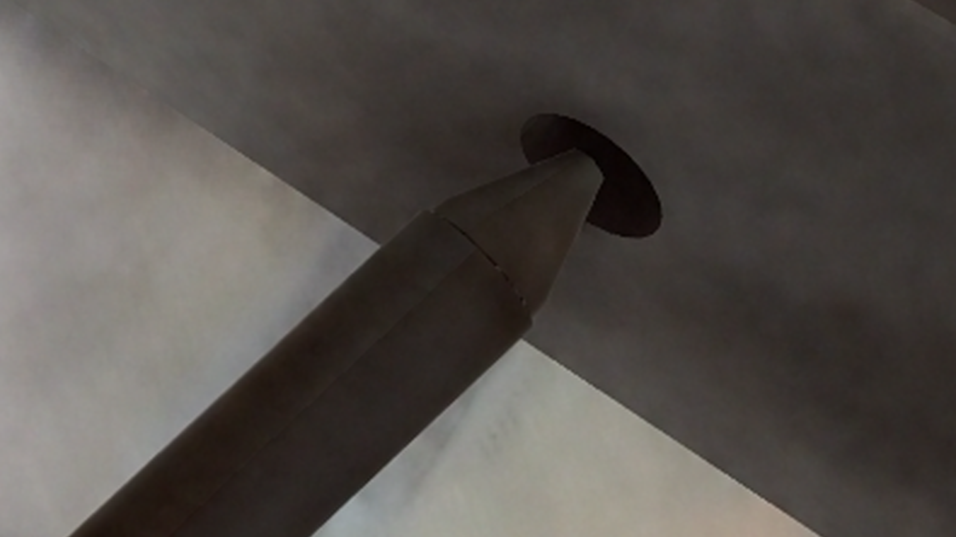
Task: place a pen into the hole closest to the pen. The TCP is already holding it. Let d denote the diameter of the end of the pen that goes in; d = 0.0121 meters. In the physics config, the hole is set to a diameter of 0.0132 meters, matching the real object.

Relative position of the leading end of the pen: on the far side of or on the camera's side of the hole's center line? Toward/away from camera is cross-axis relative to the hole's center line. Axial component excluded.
Camera's side
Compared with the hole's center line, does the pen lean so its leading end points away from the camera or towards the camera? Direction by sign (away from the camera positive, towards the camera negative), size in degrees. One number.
-13
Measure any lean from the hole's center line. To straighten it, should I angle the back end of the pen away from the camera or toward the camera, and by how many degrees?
Toward the camera, 13 degrees
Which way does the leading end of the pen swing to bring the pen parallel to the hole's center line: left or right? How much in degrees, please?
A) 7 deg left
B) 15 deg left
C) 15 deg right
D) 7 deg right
A
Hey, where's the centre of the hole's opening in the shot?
(590, 176)
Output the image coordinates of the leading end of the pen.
(593, 160)
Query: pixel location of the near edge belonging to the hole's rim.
(617, 144)
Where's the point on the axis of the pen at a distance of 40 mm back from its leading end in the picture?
(204, 523)
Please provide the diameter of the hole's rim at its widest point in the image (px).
171 px
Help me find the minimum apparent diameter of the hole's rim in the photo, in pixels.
80 px
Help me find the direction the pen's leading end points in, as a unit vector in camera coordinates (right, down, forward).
[0.72, -0.67, 0.14]
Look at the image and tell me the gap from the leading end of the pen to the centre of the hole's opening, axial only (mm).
1.5 mm
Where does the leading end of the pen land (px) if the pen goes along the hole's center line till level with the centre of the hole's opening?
(604, 146)
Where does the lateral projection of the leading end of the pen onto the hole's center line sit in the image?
(579, 190)
